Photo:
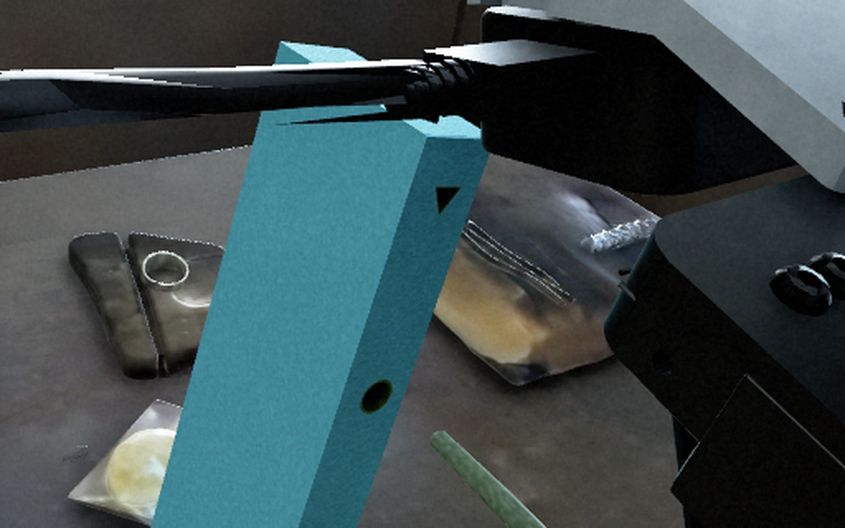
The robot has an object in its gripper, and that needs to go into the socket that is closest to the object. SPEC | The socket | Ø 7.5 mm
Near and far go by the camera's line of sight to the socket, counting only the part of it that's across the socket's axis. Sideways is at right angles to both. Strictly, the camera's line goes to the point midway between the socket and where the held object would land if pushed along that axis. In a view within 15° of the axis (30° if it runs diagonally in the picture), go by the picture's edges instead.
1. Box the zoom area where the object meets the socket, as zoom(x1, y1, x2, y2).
zoom(280, 298, 510, 528)
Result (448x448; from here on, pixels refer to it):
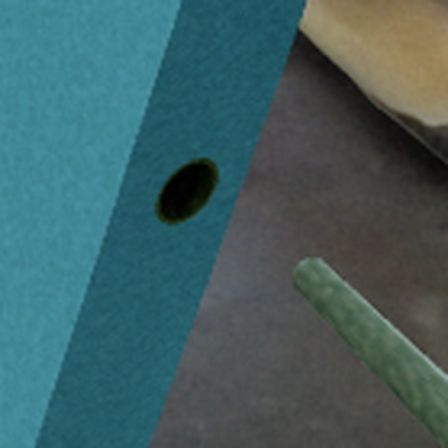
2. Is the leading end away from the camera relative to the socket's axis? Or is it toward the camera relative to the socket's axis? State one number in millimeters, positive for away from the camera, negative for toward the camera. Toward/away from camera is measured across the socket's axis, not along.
0.1
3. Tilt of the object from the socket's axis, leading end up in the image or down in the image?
up
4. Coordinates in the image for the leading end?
[301, 267]
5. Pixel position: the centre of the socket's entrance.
[187, 191]
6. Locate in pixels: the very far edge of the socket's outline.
[202, 204]
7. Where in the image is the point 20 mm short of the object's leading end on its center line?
[425, 391]
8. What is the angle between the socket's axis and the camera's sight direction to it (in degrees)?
55 degrees
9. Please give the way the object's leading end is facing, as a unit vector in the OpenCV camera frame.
[-0.61, -0.52, 0.60]
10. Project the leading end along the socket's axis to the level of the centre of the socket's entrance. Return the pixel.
[200, 177]
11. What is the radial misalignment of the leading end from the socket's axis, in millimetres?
2.1 mm
